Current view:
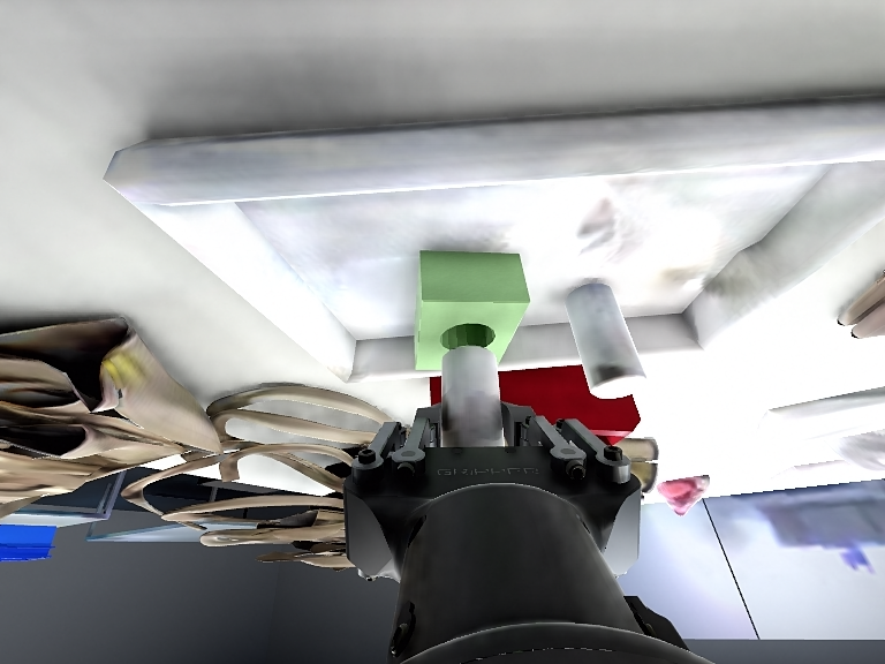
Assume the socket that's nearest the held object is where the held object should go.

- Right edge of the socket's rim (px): [495, 335]
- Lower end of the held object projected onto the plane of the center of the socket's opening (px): [466, 337]
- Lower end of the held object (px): [468, 357]
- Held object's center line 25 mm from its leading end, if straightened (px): [472, 392]
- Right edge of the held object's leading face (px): [495, 355]
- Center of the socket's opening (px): [467, 338]
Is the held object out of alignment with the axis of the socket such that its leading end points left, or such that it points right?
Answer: Right
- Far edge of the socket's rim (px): [469, 351]
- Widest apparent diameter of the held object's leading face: 53 px
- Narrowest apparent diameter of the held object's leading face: 24 px
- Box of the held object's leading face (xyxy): [442, 344, 495, 368]
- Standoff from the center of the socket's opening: 15 mm
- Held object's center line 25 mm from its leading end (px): [470, 392]
